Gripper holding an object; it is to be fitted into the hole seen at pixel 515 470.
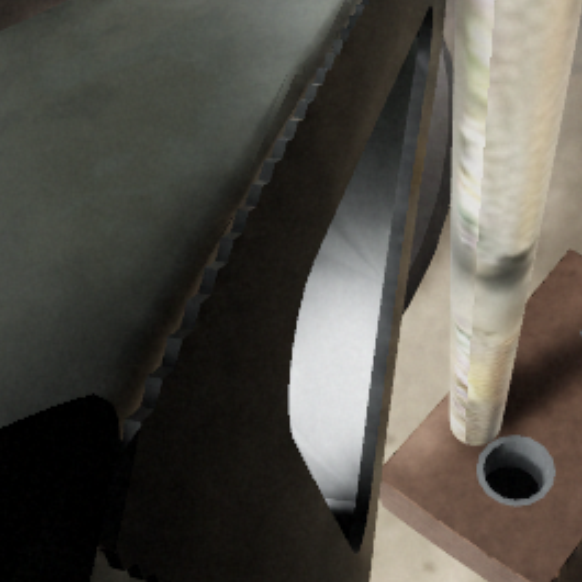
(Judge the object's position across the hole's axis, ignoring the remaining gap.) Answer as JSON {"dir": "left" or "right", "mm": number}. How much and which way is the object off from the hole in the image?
{"dir": "left", "mm": 12.2}
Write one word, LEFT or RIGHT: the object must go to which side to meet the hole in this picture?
RIGHT
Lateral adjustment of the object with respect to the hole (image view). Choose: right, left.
Right
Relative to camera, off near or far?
Far
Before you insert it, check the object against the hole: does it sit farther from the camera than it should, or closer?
Farther
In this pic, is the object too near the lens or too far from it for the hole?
Too far
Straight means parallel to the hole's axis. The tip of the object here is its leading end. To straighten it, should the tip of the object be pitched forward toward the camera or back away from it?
The tip should be pitched forward toward the camera.
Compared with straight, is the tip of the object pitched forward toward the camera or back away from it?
The tip is pitched back away from the camera.
